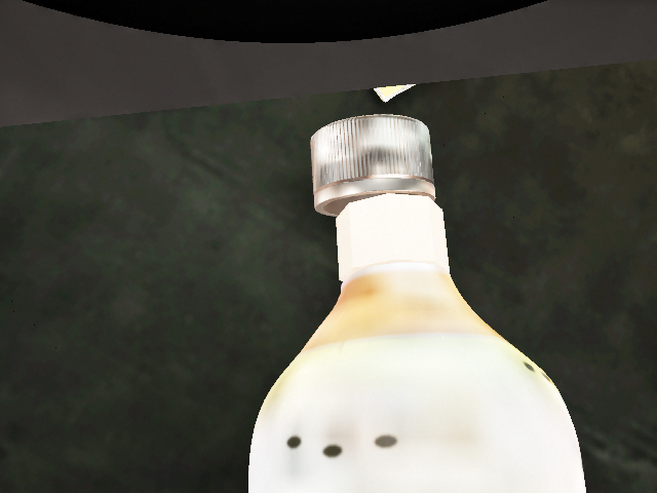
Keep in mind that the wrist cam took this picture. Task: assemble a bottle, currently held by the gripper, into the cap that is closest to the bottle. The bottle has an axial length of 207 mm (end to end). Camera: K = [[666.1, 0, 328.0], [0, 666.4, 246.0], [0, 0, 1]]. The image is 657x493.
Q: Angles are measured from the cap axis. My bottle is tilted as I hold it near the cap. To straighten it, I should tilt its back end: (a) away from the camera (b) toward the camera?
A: a
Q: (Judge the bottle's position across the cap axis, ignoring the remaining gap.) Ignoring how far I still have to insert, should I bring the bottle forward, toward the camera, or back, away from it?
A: I should bring it back.
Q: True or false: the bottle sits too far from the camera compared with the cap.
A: False
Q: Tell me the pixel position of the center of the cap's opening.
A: [374, 204]
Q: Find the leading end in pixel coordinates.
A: [388, 213]
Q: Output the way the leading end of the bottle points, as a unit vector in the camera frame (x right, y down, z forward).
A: [-0.05, -0.95, 0.31]
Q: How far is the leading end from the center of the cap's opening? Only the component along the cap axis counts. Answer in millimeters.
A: 4.9 mm
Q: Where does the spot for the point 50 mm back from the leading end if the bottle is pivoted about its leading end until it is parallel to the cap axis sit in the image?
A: [406, 430]
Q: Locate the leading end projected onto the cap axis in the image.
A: [376, 223]
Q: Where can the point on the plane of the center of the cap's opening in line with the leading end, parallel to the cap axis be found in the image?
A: [387, 193]
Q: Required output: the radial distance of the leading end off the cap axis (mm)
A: 12.0 mm
